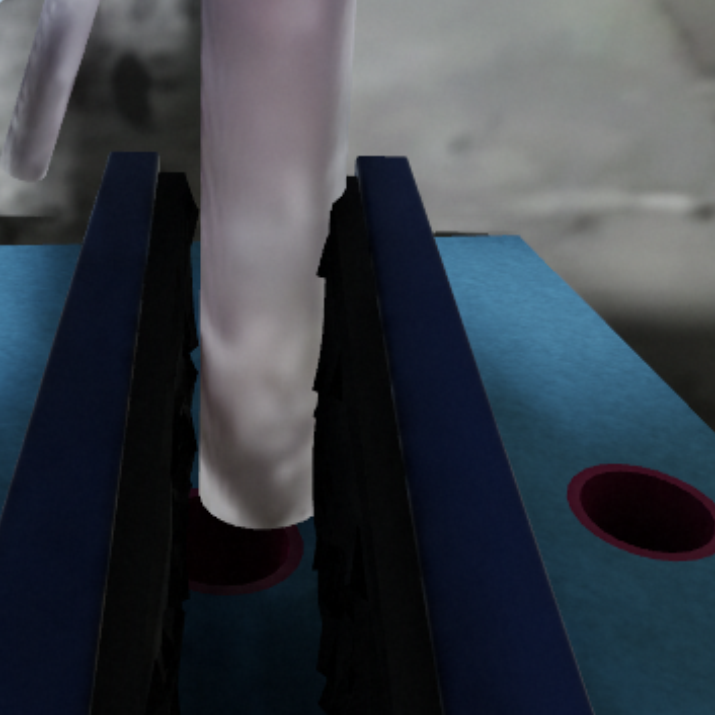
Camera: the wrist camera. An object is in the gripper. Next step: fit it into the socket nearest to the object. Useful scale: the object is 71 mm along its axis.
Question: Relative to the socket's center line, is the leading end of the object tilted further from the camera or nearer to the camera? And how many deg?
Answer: further, 1.4°
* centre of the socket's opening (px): (219,539)
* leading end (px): (263,490)
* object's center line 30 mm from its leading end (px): (274,145)
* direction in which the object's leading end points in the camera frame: [0.02, 0.91, 0.40]
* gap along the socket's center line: 5 mm
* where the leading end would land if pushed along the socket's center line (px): (256,544)
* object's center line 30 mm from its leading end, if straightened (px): (312,144)
